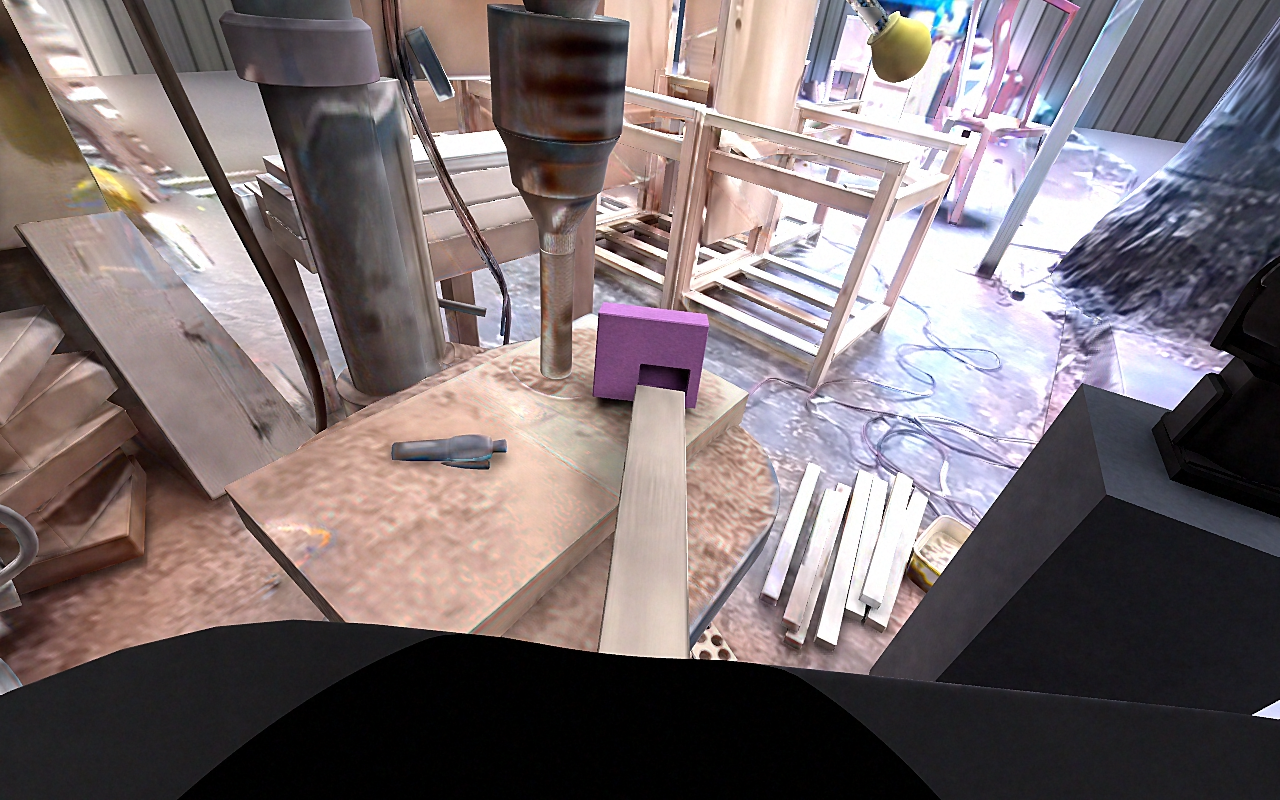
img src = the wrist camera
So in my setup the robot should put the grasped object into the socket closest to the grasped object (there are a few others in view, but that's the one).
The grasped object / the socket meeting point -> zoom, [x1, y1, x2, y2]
[570, 350, 750, 530]
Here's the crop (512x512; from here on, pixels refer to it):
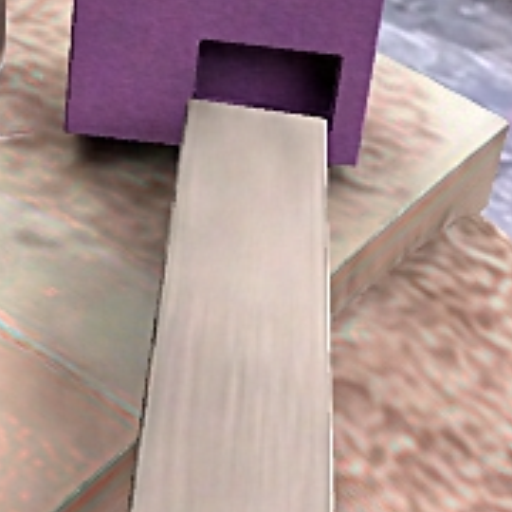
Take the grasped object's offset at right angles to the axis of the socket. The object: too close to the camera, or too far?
Too far
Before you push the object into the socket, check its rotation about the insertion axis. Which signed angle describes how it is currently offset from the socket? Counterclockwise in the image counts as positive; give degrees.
-2°
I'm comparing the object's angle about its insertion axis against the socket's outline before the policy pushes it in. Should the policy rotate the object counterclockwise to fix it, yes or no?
Yes.
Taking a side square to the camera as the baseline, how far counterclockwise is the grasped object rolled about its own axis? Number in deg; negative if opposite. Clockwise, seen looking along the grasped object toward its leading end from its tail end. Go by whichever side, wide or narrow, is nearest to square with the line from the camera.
-6
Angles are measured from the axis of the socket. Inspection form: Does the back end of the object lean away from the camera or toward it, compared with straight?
The back end leans 6° away from the camera.
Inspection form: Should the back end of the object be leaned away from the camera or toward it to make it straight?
The back end should be leaned 6° toward the camera.
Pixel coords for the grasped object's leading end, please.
(251, 139)
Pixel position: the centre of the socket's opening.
(265, 86)
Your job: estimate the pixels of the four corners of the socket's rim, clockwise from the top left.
(198, 38), (343, 55), (331, 132), (190, 115)
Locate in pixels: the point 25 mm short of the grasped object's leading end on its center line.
(246, 208)
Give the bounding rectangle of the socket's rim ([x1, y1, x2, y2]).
[190, 38, 343, 132]
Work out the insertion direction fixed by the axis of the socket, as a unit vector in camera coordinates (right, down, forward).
[0.06, -0.42, 0.91]
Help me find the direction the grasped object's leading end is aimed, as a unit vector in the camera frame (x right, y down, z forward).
[0.06, -0.51, 0.86]
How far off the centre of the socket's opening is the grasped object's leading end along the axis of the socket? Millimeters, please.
21 mm
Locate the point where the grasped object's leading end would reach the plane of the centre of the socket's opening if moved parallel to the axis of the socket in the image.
(253, 97)
